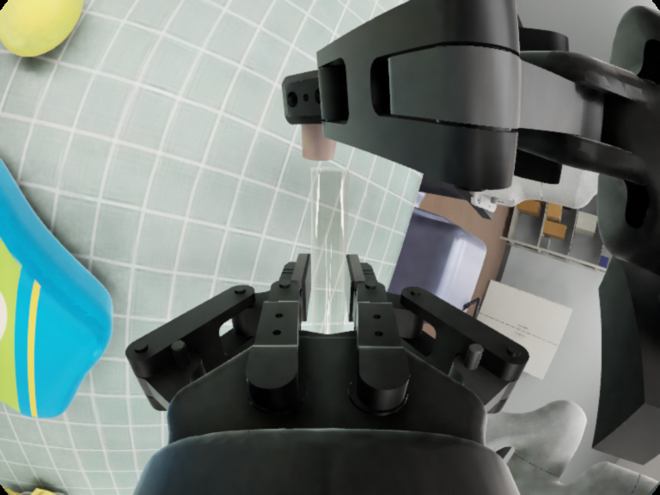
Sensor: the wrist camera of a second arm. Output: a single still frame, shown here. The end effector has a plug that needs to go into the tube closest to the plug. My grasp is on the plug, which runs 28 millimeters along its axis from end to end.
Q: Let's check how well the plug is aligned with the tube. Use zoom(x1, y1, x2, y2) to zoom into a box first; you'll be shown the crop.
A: zoom(260, 100, 370, 210)
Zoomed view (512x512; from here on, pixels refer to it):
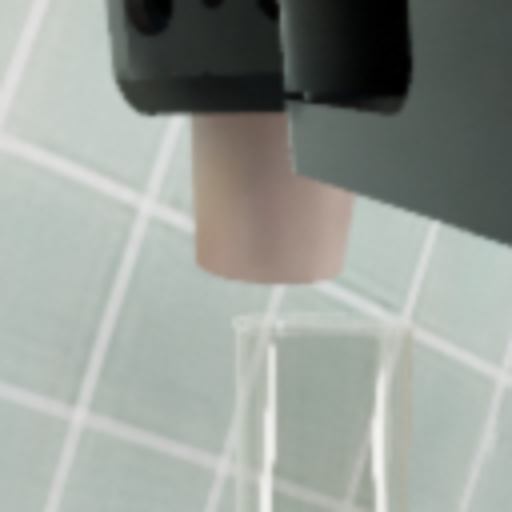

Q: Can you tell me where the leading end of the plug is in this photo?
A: [269, 267]

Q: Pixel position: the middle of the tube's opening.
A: [324, 318]

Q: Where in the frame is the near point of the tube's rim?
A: [326, 322]

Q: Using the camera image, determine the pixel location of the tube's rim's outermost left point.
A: [245, 317]

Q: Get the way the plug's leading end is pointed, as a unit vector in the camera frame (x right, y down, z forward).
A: [-0.07, 0.84, 0.54]

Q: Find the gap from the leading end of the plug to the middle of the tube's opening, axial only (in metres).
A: 0.0055

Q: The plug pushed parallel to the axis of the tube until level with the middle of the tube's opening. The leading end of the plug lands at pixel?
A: [268, 319]

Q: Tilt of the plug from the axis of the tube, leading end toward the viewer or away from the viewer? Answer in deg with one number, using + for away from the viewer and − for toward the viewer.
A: 13
